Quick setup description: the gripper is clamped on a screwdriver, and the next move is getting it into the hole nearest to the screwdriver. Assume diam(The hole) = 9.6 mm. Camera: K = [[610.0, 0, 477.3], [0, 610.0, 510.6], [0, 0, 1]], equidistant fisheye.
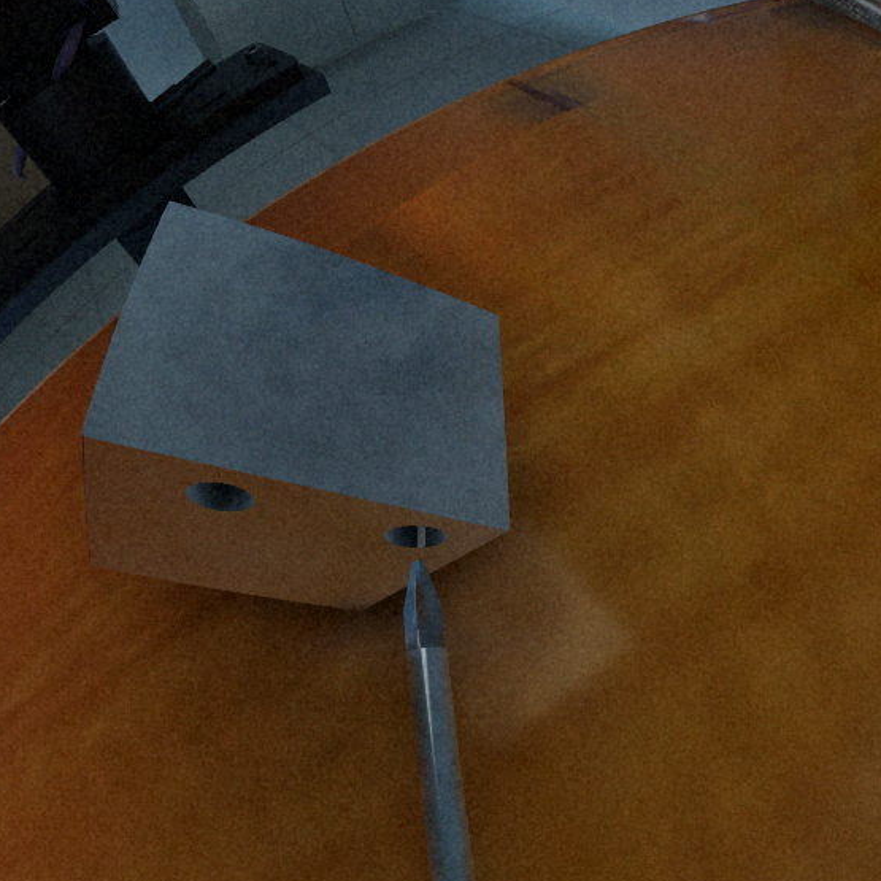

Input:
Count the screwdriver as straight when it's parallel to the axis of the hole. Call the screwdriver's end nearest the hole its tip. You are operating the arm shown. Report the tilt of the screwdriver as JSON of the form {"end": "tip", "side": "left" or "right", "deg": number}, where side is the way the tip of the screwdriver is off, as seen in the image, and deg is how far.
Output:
{"end": "tip", "side": "left", "deg": 5}
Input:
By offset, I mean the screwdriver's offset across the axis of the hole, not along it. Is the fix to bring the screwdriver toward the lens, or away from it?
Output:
Away from the lens, 5 mm.
